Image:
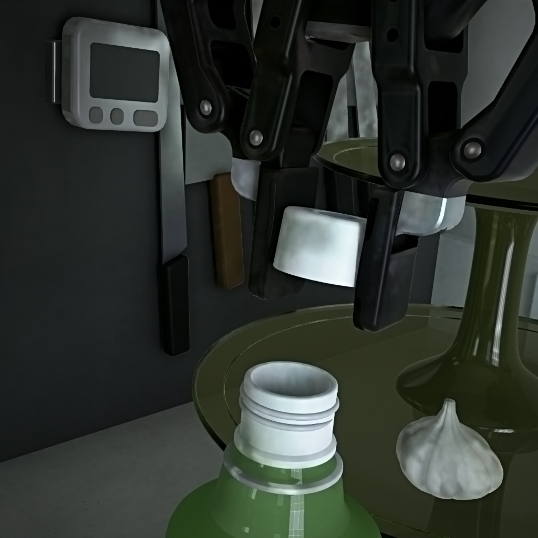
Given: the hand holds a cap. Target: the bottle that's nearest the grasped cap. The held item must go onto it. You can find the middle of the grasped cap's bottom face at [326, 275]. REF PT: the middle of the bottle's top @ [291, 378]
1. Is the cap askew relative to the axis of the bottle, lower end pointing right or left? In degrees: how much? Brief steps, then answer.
Lower end at [326, 275]
10 mm back along its center line: [333, 240]
If it were straight, that would be at [329, 240]
The difference has a component of 3.4 px right
At about 3.65 px/mm, that's 3.4 / 3.65 = 0.9 mm
Its back end leans asin(0.9 / 10) = 5° that way, so its lower end points left
So: 5° left

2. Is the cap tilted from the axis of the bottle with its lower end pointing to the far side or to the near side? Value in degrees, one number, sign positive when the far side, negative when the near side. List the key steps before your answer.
If it were straight, the cap would be seen about 74° from end-on
It's seen about 83° from end-on
Its back end leans 83 - 74 = 9° to the far side, so its lower end points to the near side
So: -9

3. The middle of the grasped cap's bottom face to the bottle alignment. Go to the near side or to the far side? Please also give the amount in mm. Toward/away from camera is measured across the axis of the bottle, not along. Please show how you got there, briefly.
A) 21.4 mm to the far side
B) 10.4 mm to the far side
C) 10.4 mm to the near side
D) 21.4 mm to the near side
Lower end at [326, 275], bottle at [291, 378]
Gap along the axis ≈ 27.2 mm
Pushed straight on, it lands at [316, 366]
Its miss has a component of 14.3 px to the far side
Scale that way ≈ 1.38 px/mm
Offset = 14.3 / 1.38 = 10.4 mm
So: C

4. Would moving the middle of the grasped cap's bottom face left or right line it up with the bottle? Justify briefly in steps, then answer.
Lower end at [326, 275], bottle at [291, 378]
Gap along the axis ≈ 27.2 mm
Pushed straight on, it lands at [316, 366]
Its miss has a component of 24.4 px right
Scale that way ≈ 3.57 px/mm
Offset = 24.4 / 3.57 = 6.8 mm
So: left
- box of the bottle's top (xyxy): [244, 360, 337, 398]
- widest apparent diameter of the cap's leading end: 108 px
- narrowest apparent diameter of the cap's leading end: 14 px
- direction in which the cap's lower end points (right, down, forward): [-0.18, 0.97, 0.13]
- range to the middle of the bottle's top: 23.7 cm
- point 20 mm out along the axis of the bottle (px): [297, 309]
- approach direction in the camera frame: [-0.08, 0.96, 0.27]
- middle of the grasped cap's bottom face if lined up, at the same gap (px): [300, 283]
